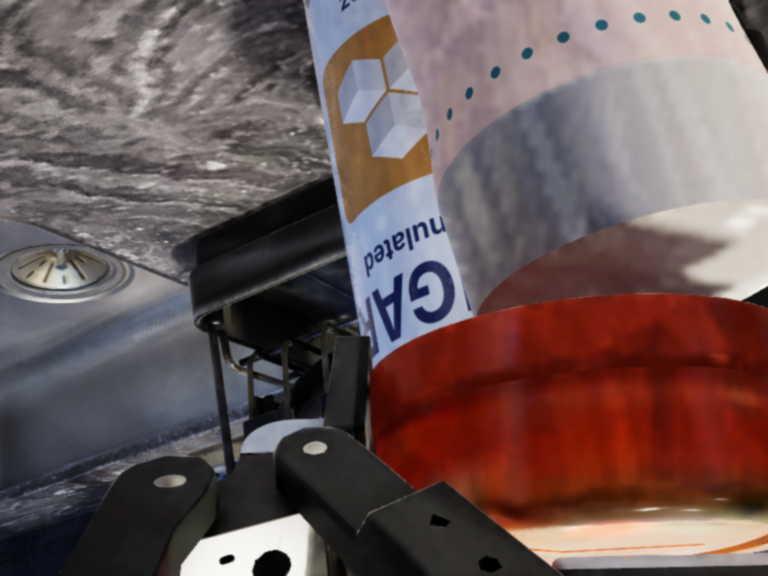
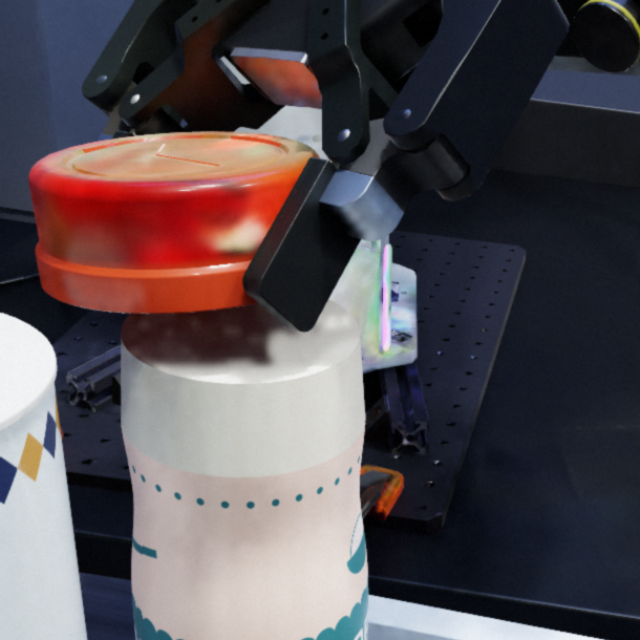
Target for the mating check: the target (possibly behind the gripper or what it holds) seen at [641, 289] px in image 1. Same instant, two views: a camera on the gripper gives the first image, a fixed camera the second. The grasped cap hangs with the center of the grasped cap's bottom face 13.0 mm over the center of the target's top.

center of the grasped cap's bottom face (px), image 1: (575, 375)
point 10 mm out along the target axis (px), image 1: (657, 339)
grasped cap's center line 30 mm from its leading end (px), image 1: (599, 547)
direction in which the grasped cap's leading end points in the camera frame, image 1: [-0.04, -0.91, 0.42]
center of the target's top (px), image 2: (243, 327)
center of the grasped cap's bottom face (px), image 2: (193, 269)
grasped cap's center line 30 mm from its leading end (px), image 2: (179, 156)
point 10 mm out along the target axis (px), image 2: (241, 293)
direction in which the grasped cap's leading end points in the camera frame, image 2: [0.00, 0.92, 0.39]
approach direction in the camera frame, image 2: [-0.09, 0.87, 0.48]
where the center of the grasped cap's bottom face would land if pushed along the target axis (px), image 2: (196, 313)
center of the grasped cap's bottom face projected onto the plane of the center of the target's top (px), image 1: (557, 310)
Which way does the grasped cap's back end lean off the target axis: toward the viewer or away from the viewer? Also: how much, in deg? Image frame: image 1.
toward, 3.5 degrees
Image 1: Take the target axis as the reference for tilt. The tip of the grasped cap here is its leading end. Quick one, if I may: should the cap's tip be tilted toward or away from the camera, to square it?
Toward
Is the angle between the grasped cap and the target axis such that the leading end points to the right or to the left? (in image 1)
right
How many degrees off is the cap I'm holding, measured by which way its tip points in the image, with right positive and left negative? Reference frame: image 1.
6.8°
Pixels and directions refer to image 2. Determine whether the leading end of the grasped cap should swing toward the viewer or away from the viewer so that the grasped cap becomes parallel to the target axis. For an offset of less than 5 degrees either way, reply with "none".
away
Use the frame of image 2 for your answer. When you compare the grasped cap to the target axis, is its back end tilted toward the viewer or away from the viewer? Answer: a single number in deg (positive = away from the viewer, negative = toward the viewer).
+6.8
